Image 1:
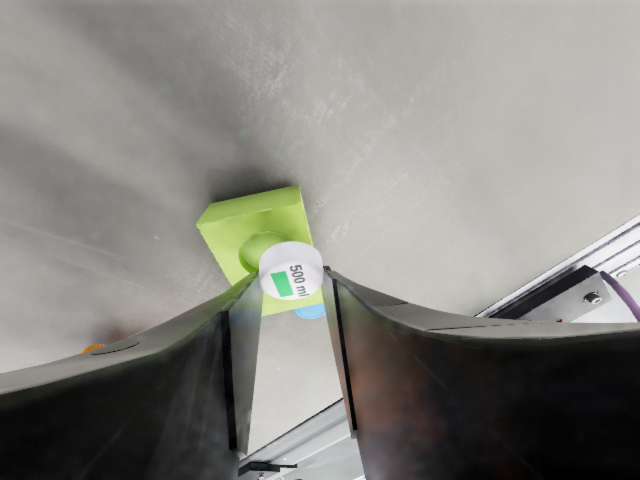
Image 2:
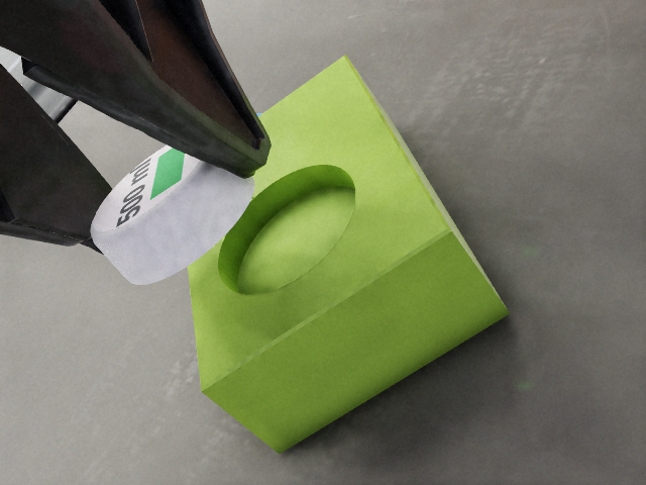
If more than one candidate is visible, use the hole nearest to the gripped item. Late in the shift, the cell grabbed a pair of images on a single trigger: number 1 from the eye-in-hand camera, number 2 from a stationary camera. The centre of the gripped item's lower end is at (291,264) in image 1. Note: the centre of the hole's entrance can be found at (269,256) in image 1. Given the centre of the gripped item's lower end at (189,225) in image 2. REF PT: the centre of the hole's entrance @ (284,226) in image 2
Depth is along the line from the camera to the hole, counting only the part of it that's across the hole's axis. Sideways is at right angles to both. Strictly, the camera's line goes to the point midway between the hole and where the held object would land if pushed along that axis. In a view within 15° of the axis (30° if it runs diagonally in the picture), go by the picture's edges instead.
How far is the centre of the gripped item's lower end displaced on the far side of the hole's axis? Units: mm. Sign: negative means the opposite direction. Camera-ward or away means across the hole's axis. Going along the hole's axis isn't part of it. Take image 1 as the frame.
-7.4
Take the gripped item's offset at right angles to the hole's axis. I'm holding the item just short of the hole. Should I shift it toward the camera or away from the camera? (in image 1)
I should shift it away from the camera.
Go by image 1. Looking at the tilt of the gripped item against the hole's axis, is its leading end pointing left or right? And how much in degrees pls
Left, 1 degree
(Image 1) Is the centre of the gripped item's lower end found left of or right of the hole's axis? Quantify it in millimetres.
Right, 12.1 mm
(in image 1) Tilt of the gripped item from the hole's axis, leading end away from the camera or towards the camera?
Towards
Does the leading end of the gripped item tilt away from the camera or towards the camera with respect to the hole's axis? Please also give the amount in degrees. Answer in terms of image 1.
Towards, 8 degrees
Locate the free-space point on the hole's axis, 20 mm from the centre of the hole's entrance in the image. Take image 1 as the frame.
(267,280)
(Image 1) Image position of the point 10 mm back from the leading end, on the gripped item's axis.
(292,279)
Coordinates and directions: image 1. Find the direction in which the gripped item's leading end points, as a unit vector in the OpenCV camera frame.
[-0.13, -0.66, 0.74]
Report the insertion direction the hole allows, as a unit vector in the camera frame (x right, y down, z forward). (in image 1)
[-0.13, -0.55, 0.83]
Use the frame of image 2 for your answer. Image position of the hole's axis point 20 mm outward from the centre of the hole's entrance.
(228,164)
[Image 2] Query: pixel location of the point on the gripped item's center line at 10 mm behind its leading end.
(157,189)
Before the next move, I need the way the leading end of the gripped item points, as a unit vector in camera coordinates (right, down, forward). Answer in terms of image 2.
[0.54, 0.70, 0.47]
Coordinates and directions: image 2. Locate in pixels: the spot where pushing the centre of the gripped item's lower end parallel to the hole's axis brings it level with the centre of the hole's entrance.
(235,270)
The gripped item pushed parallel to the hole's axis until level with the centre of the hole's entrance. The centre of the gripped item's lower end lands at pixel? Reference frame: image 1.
(290,247)
